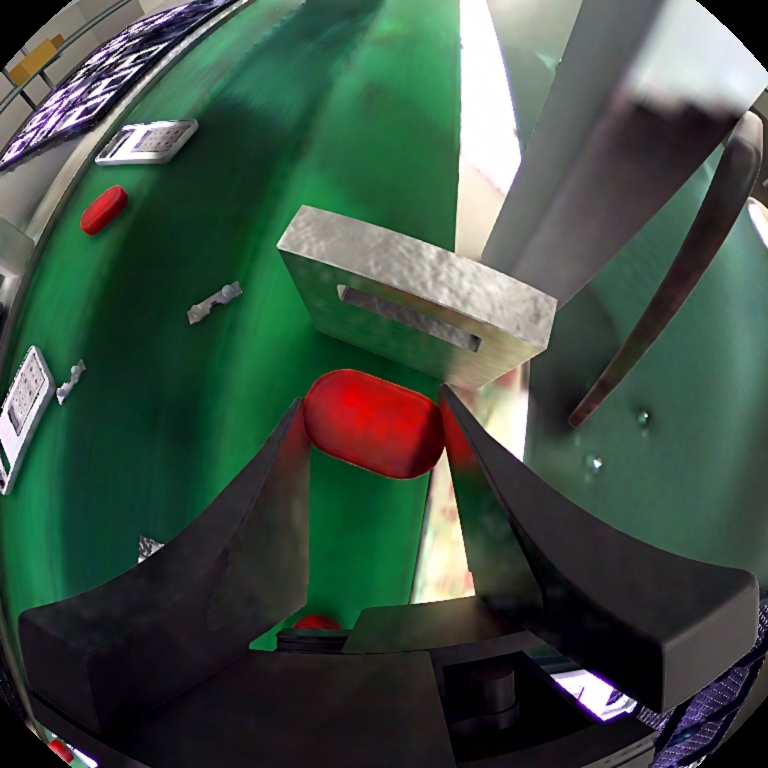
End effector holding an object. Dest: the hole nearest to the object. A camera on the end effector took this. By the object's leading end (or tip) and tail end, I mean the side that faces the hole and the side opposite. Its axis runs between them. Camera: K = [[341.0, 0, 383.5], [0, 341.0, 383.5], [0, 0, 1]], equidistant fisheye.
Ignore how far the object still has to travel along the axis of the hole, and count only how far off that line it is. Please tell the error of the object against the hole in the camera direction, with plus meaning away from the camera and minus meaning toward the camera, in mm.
+11.5 mm
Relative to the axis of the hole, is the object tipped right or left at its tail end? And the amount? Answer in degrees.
Right, 1 degree
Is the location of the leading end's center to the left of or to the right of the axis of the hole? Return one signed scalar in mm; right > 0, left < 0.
2.3
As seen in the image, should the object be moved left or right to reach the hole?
Left
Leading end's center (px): (389, 383)
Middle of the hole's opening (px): (409, 318)
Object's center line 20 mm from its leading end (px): (371, 432)
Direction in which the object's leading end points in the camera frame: [0.35, -0.92, 0.17]
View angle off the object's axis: 80 degrees
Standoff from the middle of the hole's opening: 23.9 mm
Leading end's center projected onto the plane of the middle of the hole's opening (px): (411, 330)
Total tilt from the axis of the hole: 1 degree
